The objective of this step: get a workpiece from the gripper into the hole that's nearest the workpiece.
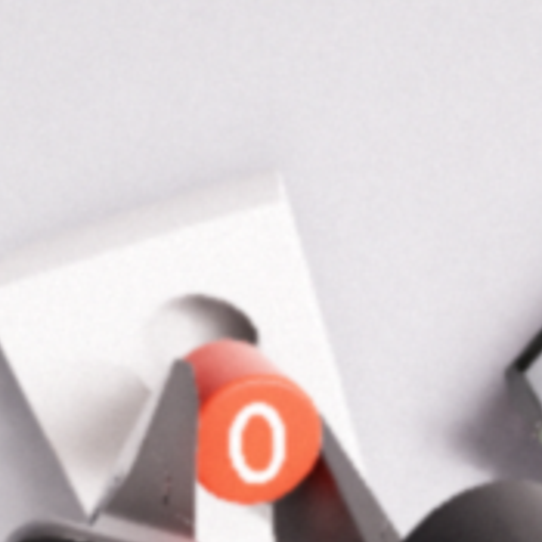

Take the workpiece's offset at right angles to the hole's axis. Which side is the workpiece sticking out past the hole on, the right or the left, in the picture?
right

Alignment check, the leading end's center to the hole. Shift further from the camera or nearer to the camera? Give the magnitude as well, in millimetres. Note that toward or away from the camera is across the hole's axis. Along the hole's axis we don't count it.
3.5 mm nearer

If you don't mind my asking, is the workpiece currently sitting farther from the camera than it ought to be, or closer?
farther

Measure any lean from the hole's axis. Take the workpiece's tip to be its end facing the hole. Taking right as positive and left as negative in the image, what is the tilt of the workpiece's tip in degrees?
-16°

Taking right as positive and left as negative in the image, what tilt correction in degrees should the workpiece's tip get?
16°

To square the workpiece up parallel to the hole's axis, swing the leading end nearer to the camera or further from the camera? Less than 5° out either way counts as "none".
nearer

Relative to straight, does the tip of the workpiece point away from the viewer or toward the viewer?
away
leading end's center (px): (220, 397)
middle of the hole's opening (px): (197, 353)
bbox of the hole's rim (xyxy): [132, 294, 262, 408]
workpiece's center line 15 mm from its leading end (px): (238, 420)
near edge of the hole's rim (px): (201, 294)
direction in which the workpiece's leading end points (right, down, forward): [-0.29, -0.36, 0.89]
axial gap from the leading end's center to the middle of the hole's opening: 13.8 mm
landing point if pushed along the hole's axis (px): (222, 368)
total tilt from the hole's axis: 20°
